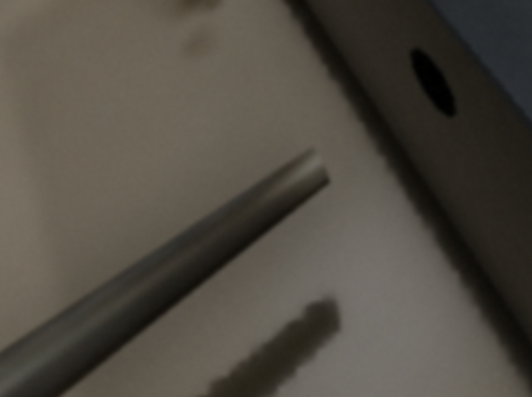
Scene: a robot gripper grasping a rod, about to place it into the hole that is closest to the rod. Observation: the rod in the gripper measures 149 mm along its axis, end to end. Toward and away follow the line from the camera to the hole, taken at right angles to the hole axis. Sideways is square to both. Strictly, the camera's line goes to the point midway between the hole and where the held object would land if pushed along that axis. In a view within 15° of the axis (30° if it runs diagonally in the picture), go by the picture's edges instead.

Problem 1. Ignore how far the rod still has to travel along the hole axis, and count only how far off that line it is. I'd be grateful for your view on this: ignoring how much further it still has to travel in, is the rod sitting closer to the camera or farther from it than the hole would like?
closer
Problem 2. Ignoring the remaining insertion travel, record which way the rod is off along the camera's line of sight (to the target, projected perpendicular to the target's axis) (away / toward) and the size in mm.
Toward, 2.2 mm
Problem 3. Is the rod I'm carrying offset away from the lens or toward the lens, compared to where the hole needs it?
It's offset toward the lens.
